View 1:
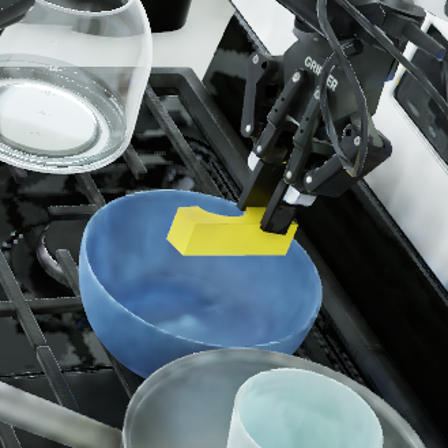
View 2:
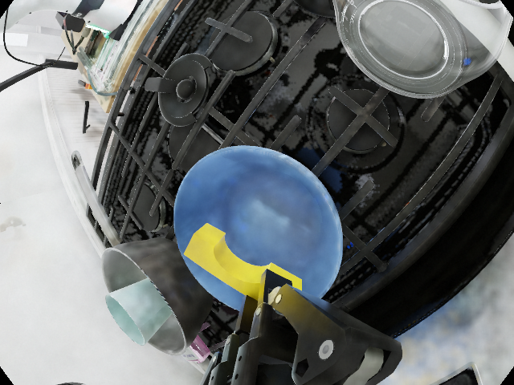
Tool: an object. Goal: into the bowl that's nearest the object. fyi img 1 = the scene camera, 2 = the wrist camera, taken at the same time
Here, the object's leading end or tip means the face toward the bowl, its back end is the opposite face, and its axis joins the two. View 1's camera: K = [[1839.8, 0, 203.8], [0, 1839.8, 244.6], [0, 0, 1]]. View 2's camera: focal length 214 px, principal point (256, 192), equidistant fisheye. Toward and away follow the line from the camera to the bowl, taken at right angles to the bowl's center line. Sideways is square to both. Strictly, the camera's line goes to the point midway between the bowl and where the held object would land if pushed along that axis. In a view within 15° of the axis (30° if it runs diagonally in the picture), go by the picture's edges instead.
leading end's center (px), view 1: (225, 246)
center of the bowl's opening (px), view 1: (203, 265)
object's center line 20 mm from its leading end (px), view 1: (235, 221)
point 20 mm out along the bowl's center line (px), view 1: (211, 242)
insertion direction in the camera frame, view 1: [-0.25, 0.78, 0.58]
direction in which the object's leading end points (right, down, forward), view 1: [-0.33, 0.85, 0.41]
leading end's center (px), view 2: (248, 261)
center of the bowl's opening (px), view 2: (243, 244)
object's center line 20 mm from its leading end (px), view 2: (241, 274)
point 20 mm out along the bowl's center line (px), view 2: (232, 253)
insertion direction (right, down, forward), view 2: [0.39, -0.19, 0.90]
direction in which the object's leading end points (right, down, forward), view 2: [0.20, -0.19, 0.96]
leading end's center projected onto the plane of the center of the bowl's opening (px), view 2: (255, 253)
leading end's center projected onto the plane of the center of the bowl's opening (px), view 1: (220, 262)
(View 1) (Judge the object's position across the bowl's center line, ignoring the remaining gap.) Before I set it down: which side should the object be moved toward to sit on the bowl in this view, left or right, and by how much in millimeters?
Left, 10 millimeters
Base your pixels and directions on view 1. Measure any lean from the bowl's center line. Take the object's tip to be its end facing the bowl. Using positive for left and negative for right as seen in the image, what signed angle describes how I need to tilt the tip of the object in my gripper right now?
-2.8°
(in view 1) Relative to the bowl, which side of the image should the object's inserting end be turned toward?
Right
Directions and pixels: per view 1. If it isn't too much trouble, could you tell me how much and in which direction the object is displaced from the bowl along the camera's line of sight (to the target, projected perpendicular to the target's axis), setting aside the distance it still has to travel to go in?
9 mm away from the camera
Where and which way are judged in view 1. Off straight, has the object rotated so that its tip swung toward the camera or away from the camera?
Toward the camera
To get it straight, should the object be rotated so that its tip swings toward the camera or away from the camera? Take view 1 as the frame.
Away from the camera
